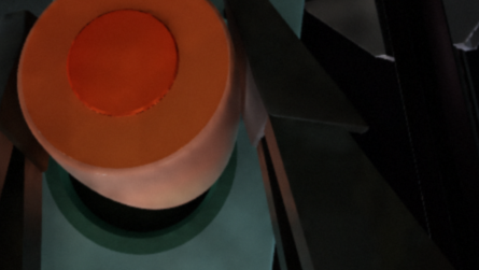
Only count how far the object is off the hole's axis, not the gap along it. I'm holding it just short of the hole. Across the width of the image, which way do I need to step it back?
To the left.
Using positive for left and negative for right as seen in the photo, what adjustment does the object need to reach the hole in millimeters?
+4 mm
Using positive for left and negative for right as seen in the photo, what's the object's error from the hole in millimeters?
-4 mm
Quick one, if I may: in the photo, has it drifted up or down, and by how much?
Up, 5 mm
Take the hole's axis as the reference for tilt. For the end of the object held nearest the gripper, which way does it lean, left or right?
left
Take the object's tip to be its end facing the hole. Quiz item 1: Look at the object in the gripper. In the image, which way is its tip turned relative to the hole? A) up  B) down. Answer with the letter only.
B
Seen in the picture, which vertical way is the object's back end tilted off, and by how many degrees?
Up, 12°
